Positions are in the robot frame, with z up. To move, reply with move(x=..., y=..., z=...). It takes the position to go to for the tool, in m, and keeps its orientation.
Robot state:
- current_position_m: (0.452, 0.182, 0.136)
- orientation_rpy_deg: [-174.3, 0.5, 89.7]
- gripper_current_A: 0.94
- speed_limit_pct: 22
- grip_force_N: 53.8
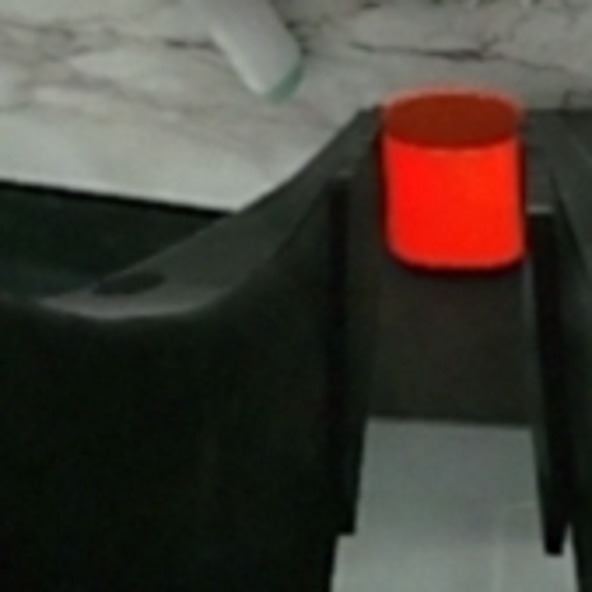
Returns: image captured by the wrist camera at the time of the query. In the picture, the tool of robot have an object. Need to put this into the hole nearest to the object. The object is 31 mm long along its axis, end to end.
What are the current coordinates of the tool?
(0.452, 0.182, 0.136)
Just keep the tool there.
move(x=0.452, y=0.182, z=0.136)
